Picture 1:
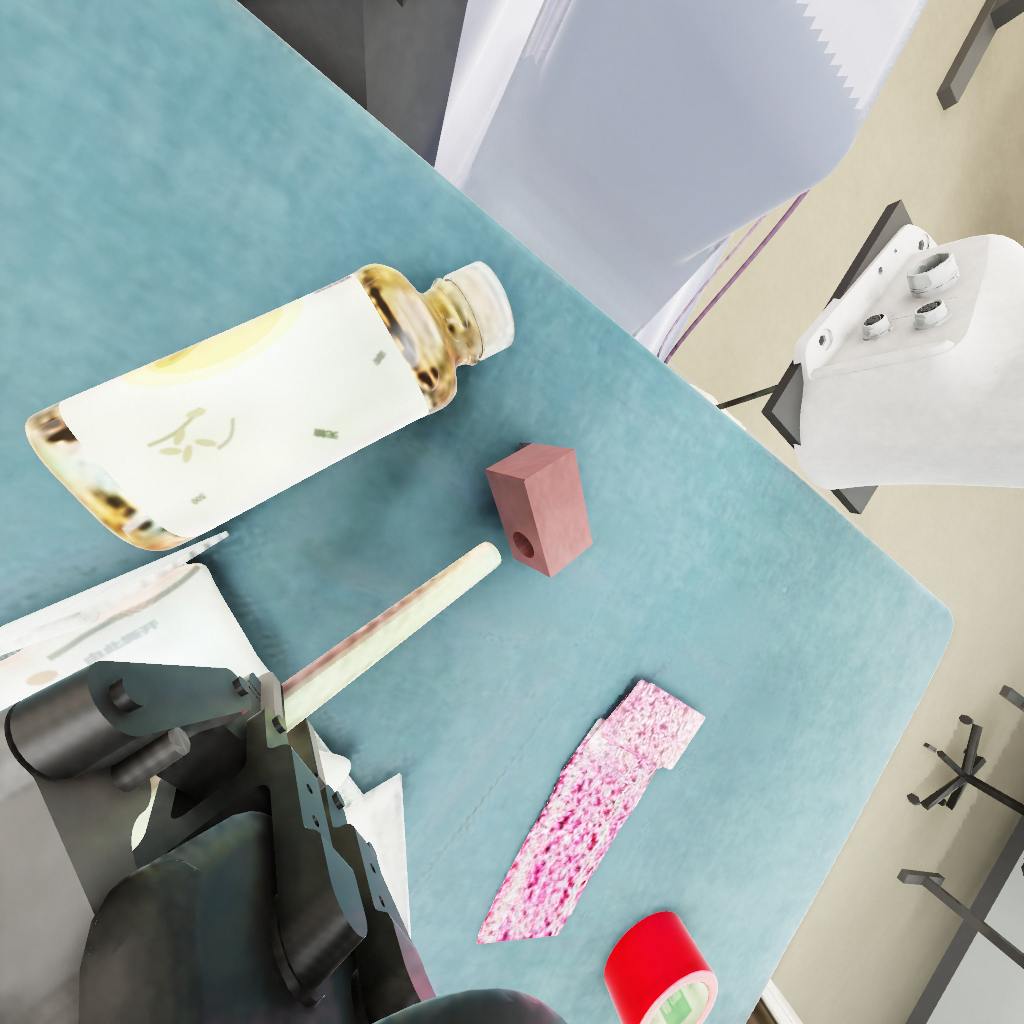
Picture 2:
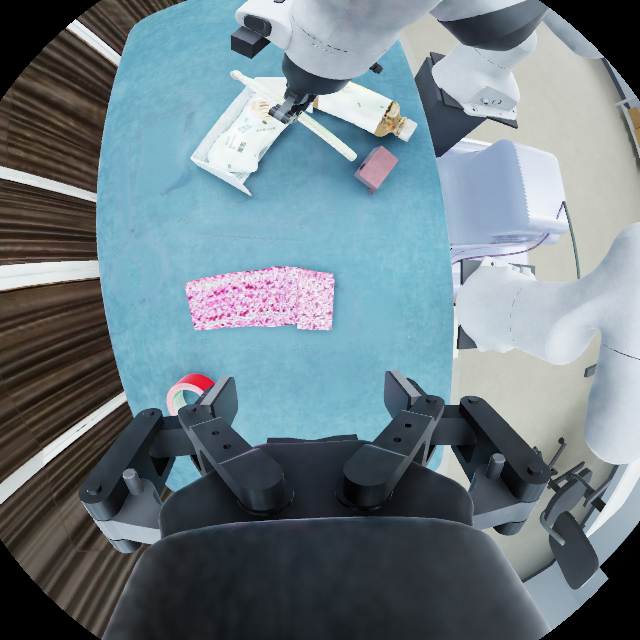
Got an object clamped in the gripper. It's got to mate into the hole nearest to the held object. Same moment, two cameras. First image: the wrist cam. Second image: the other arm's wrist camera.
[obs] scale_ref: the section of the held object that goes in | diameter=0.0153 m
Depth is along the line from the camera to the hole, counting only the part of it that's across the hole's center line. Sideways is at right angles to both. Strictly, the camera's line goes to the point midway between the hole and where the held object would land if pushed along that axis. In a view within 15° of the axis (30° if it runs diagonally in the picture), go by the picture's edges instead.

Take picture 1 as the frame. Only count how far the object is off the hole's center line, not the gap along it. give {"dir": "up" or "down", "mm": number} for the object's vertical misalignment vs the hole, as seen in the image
{"dir": "up", "mm": 6.5}
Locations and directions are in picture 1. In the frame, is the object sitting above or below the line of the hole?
Above
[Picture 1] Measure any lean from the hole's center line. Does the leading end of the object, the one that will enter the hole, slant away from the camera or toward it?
away
